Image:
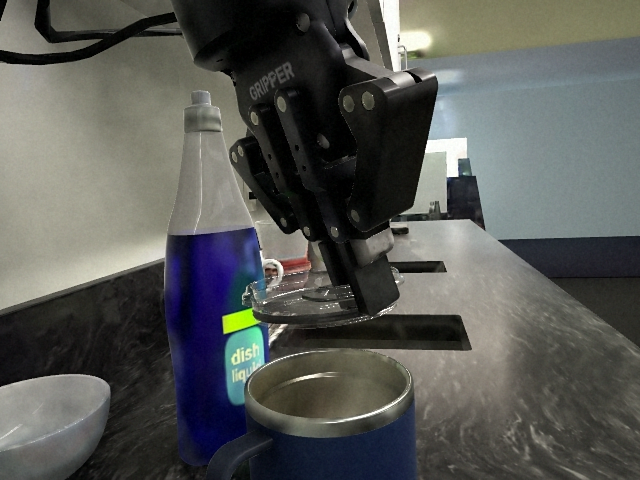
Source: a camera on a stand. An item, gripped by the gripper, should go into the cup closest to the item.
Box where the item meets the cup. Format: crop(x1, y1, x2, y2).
crop(170, 180, 470, 480)
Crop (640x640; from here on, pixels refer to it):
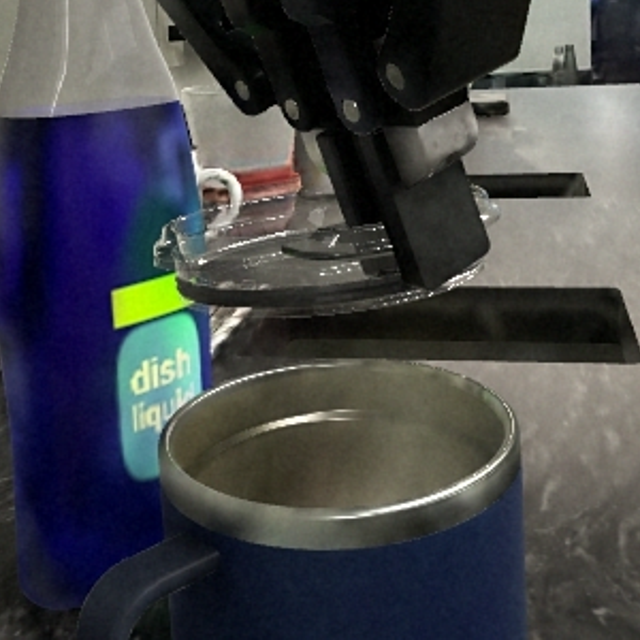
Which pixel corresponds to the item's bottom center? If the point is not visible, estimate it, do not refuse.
(332, 277)
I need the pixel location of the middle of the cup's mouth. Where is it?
(337, 421)
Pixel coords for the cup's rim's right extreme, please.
(504, 412)
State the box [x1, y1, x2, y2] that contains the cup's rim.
[169, 360, 505, 506]
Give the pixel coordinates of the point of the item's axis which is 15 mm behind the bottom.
(326, 221)
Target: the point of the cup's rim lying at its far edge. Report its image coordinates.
(334, 361)
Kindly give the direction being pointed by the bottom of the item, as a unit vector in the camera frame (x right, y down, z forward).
[0.11, 0.99, 0.05]
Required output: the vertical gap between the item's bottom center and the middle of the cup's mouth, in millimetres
32.1 mm
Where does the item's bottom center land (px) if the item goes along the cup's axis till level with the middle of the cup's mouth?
(339, 394)
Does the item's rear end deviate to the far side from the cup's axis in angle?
Yes
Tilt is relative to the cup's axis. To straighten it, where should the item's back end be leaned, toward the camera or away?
It should be leaned toward the camera.
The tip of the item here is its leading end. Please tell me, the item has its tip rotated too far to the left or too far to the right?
Too far to the right.
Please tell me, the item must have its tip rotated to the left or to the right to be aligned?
To the left.
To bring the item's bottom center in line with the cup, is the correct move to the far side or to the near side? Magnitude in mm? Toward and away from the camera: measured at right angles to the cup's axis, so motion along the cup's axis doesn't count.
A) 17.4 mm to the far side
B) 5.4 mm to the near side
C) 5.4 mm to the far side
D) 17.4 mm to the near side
D
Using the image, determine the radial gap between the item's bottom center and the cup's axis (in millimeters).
17.4 mm
